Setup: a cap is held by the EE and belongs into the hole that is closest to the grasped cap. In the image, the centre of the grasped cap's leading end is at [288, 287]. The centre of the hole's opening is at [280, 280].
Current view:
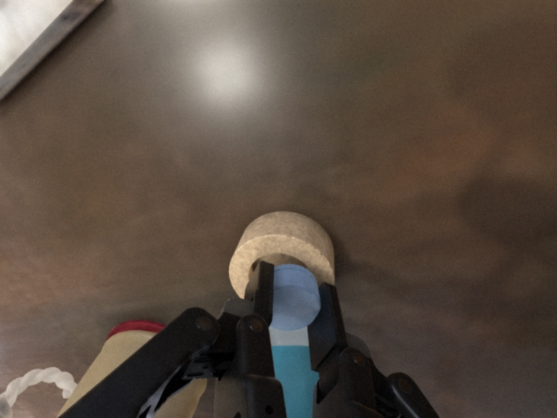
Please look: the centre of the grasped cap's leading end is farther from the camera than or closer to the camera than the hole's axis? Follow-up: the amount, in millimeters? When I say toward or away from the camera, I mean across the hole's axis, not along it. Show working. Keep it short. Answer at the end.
Leading end at [288, 287], hole at [280, 280]
Gap along the axis ≈ 7.2 mm
Pushed straight in, it lands at [289, 278]
Its miss has a component of 3.6 px closer to the camera
Scale that way ≈ 1.39 px/mm
Offset = 3.6 / 1.39 = 2.6 mm
=> 2.6 mm closer

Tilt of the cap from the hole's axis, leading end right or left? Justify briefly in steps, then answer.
Leading end at [288, 287]
10 mm back along its center line: [289, 300]
If it were straight, that would be at [285, 301]
The difference has a component of 3.3 px right
At about 2.01 px/mm, that's 3.3 / 2.01 = 1.6 mm
Its back end leans asin(1.6 / 10) = 9° that way, so its leading end points left
=> left

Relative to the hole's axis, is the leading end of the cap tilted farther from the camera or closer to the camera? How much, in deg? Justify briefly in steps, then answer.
Leading end at [288, 287]
10 mm back along its center line: [289, 300]
If it were straight, that would be at [285, 301]
The difference has a component of 1.0 px closer to the camera
At about 1.47 px/mm, that's 1.0 / 1.47 = 0.7 mm
Its back end leans asin(0.7 / 10) = 4° that way, so its leading end points farther from the camera
=> 4° farther
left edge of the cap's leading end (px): [258, 284]
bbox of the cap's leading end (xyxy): [258, 263, 317, 309]
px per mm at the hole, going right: 1.8
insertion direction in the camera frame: [0.15, -0.46, 0.87]
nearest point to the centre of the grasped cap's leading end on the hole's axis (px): [278, 289]
